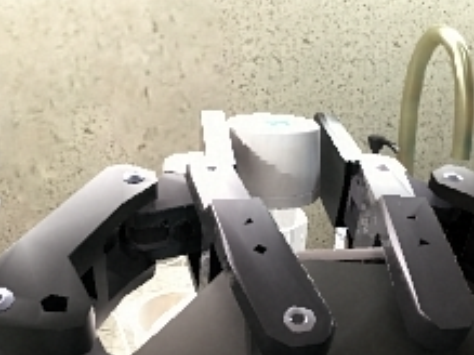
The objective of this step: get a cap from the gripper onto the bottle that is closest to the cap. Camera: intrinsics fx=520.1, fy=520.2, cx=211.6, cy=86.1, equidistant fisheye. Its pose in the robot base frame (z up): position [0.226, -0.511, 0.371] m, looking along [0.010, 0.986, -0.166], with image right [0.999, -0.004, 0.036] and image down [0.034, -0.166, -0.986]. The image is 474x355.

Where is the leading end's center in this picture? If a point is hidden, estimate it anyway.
x=268, y=192

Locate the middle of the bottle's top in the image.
x=267, y=214

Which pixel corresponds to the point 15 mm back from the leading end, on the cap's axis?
x=271, y=147

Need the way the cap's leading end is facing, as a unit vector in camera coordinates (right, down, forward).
[-0.03, 0.99, 0.12]

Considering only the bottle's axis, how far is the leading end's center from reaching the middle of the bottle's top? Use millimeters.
9 mm

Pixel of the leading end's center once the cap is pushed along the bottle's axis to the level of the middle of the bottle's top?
x=267, y=217

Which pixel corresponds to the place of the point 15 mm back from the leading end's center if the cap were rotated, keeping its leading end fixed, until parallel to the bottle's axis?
x=272, y=148

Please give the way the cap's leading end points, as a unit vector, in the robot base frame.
[0.01, -0.04, -1.00]

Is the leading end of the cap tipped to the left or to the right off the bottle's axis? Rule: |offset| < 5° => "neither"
neither

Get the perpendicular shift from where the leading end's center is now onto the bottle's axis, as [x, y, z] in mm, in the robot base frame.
[0.2, 1.9, 0.0]

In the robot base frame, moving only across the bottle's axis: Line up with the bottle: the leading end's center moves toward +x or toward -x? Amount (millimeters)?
0 mm

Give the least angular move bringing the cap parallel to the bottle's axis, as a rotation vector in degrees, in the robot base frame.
[2, 0, 0]
